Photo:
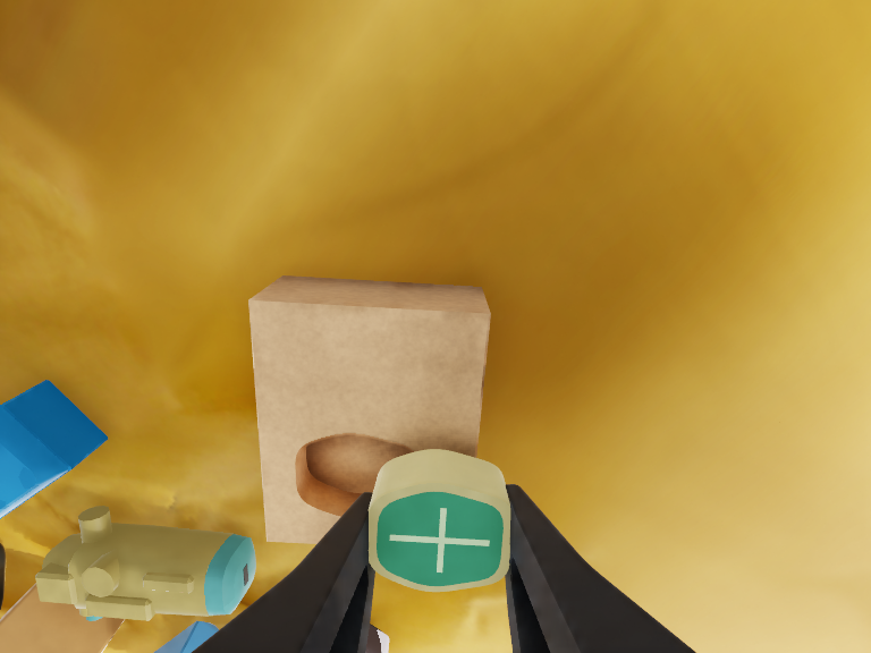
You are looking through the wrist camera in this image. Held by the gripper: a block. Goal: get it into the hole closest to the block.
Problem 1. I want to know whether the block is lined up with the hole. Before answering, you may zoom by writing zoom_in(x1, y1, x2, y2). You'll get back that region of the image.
zoom_in(200, 213, 640, 653)
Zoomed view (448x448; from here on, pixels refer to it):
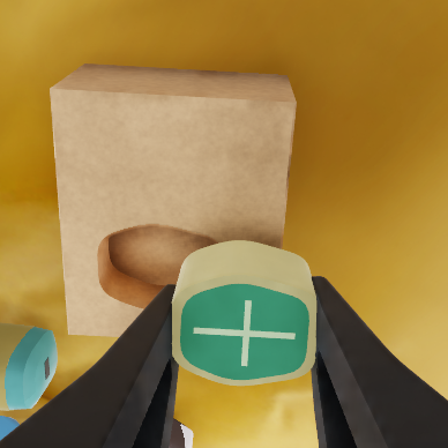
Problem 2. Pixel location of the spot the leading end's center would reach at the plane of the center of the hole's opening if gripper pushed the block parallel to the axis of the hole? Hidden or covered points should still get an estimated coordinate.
(244, 270)
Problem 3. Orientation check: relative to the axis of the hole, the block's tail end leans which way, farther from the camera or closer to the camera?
Closer
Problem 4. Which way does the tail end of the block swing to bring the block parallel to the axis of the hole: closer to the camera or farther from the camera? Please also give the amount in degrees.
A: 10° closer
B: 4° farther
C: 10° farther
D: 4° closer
C
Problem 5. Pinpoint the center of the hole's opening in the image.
(160, 269)
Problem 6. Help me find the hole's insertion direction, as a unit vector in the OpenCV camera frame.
[0.01, -0.33, 0.95]
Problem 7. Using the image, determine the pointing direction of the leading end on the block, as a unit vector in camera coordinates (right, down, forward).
[0.01, -0.15, 0.99]
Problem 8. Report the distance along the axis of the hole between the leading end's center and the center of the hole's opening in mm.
7.5 mm
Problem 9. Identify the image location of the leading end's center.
(244, 291)
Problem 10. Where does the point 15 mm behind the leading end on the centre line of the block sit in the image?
(244, 329)
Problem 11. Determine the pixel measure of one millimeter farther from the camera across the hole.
3.4
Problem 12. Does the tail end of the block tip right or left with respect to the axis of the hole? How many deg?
Left, 1°
